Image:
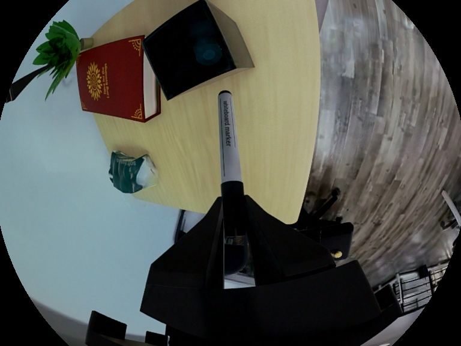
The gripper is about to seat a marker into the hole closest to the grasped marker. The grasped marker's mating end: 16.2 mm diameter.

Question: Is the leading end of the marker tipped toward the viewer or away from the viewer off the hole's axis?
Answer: away
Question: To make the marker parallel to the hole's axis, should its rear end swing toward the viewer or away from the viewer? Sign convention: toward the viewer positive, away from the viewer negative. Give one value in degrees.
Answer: -7
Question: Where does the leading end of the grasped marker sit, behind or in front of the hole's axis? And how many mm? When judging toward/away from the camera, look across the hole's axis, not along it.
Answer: behind, 6.4 mm
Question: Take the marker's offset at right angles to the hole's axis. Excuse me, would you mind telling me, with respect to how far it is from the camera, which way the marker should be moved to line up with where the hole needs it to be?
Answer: Nearer the camera
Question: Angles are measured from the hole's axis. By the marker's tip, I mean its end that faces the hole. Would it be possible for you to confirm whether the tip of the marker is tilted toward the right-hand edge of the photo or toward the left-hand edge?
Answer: It is tilted toward the right-hand edge.
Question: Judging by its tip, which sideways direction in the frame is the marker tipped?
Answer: Right
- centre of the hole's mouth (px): (209, 54)
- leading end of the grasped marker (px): (225, 94)
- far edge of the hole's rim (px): (211, 59)
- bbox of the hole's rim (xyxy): [203, 49, 215, 59]
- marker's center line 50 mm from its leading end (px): (227, 128)
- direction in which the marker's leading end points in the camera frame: [-0.07, -0.91, 0.40]
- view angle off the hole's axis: 29°
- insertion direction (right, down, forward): [-0.27, -0.91, 0.32]
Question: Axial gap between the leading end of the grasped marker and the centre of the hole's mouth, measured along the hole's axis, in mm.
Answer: Hard to tell at this size: roughly 72 to 98 mm. A closer look would help.
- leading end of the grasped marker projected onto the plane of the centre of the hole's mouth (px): (209, 58)
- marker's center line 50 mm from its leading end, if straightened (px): (238, 129)
